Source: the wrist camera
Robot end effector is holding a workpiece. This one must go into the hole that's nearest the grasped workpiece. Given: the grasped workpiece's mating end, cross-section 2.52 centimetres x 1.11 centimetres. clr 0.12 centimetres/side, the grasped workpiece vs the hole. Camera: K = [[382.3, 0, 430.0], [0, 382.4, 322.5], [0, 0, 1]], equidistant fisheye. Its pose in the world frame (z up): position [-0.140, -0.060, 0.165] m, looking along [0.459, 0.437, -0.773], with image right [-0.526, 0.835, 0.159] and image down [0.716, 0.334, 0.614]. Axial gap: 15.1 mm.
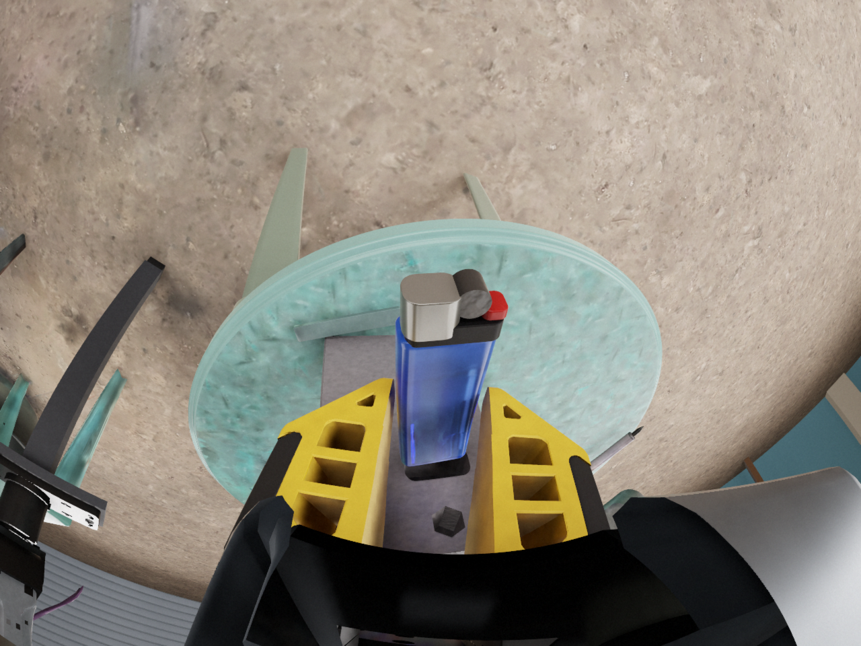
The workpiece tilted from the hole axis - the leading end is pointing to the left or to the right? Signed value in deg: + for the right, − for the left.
1

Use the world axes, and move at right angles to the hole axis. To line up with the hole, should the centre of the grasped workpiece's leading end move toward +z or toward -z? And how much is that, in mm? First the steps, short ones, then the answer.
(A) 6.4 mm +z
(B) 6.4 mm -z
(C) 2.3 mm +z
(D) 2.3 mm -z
Move to the right ≈ 2.9 mm, along [-0.42, 0.84, 0.33]
Move further from the camera ≈ 3.5 mm, along [-0.15, 0.30, -0.94]
z: 2.9 × 0.33 + 3.5 × -0.94 = -2.3 mm
Answer: D

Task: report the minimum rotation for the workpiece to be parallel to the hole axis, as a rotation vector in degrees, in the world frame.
[3, -6, -3]

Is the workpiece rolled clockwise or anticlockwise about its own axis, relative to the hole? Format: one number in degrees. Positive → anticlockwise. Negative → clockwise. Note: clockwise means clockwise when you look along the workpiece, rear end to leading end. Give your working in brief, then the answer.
Across its leading end, its midline runs from [399, 454] to [464, 446]
Matched to the hole, that would run from [399, 454] to [464, 447]
So it's rolled about 1° anticlockwise
Answer: 1

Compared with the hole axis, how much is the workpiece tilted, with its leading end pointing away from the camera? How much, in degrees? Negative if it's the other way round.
7

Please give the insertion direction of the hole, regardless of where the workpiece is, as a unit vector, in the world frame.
[0.90, 0.45, 0.00]

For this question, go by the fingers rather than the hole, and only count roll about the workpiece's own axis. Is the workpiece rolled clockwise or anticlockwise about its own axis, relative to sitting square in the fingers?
anticlockwise

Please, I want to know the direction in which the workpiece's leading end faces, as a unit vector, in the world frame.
[0.86, 0.49, -0.12]

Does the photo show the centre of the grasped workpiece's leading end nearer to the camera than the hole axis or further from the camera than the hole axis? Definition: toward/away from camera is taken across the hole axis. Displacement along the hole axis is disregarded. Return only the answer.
nearer

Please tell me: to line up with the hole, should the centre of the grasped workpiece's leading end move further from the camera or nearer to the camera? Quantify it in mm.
3.5 mm further
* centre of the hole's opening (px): [437, 465]
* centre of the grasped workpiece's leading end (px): [432, 450]
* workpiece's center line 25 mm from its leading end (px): [437, 417]
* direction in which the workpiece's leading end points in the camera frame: [-0.06, 0.71, 0.70]
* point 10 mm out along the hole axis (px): [439, 452]
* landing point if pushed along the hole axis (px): [428, 470]
